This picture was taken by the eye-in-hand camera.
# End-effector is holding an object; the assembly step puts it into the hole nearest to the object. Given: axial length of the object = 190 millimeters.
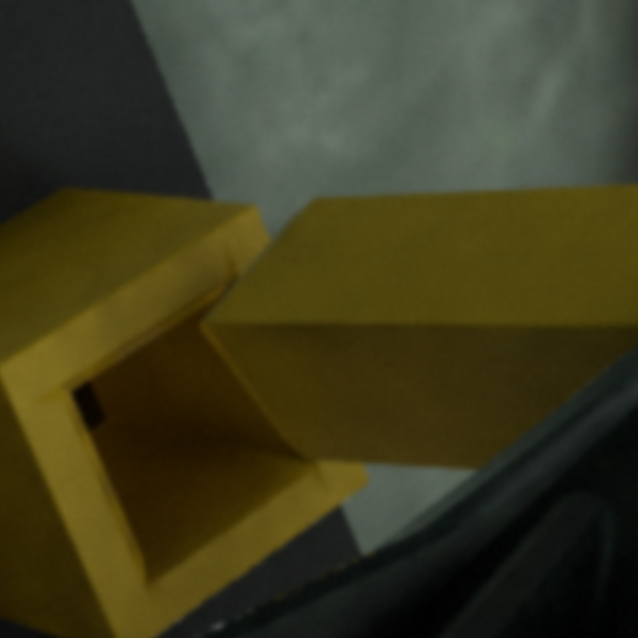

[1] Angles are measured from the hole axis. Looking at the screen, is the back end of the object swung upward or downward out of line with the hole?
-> upward
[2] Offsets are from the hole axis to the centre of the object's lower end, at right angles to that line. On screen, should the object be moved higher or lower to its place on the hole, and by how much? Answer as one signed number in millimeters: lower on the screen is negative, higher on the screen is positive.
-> -8.7 mm
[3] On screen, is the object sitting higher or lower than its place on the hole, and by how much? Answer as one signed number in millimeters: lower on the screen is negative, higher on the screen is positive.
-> +8.7 mm
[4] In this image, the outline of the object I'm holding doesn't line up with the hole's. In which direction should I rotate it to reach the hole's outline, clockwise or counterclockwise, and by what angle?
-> Clockwise, 14°.
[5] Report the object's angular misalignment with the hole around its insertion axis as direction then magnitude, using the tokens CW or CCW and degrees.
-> CCW 14
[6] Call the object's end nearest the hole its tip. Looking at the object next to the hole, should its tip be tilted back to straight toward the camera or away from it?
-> Its tip should be tilted back away from the camera.
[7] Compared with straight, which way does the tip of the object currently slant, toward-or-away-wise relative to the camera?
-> Toward the camera
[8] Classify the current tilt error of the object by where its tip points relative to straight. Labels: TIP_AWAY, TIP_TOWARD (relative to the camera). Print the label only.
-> TIP_TOWARD
